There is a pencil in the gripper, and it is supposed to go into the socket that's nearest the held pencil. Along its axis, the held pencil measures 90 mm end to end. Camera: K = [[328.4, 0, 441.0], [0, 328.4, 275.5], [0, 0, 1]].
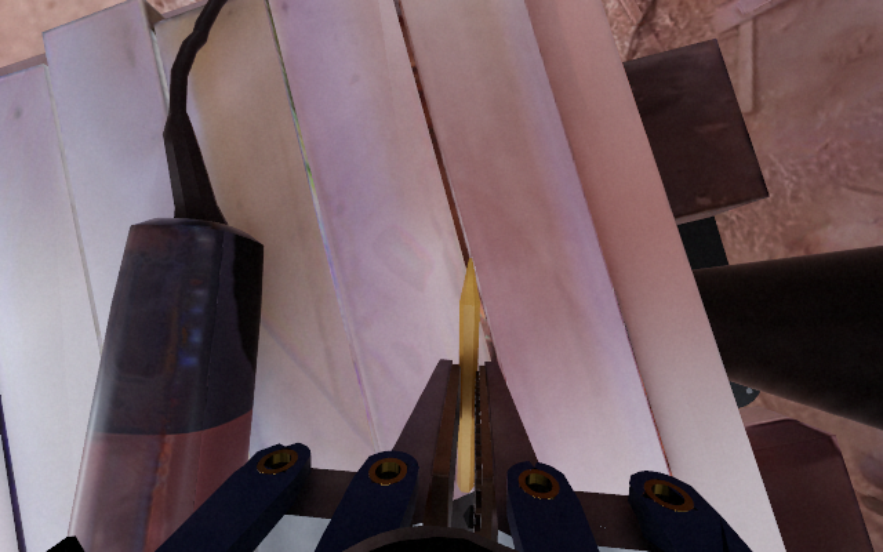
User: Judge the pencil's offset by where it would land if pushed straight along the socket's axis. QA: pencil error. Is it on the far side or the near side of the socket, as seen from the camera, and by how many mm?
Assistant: Far side, 4.0 mm
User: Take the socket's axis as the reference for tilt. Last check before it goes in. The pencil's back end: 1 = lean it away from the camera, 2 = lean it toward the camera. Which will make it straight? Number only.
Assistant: 2
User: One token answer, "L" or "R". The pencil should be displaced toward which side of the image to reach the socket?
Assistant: R
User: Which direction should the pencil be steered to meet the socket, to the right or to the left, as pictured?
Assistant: It should be steered to the right.
